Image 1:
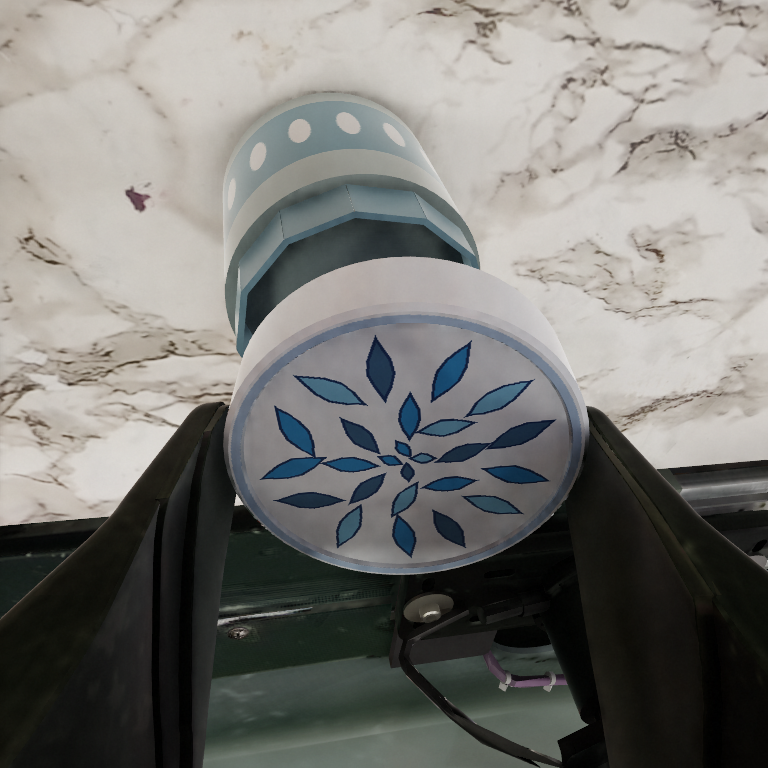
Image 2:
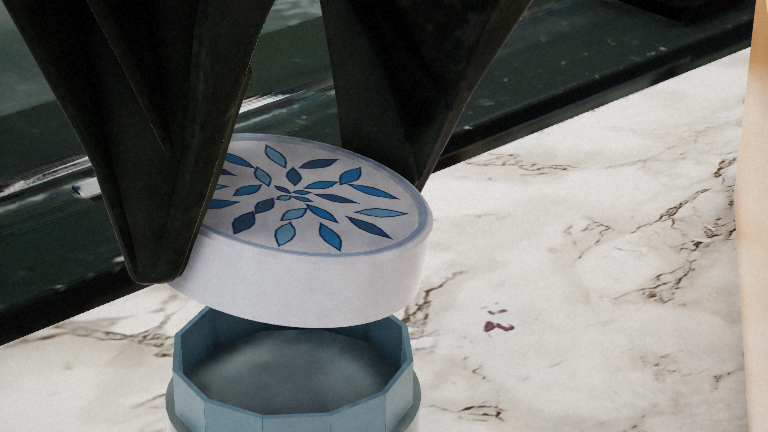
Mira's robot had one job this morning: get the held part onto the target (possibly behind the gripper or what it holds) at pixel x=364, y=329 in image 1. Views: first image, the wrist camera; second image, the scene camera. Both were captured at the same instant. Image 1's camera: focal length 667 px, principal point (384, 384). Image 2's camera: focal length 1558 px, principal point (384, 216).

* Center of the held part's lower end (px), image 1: (402, 406)
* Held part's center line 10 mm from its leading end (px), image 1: (405, 441)
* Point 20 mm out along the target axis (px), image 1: (381, 387)
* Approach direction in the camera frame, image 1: [-0.19, -0.65, 0.73]
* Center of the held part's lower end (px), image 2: (281, 254)
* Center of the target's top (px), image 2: (292, 347)
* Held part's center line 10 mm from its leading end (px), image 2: (288, 215)
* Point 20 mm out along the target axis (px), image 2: (291, 274)
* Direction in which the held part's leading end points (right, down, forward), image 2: [-0.18, 0.89, 0.42]
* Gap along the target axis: 26.4 mm
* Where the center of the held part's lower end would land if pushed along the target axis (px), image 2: (284, 352)
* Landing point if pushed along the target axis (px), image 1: (378, 326)

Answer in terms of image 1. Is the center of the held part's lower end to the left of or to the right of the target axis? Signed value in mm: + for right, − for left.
3.0

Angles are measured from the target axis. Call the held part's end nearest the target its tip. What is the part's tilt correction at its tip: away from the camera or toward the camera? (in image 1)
The tip needs 7° toward the camera.

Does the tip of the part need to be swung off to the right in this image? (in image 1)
No.

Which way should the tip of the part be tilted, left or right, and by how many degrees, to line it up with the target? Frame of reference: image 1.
Left, 8 degrees

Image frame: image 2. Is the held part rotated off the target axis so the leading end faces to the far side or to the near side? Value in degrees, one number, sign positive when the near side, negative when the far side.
3

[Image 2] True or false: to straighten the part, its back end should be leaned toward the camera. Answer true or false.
true
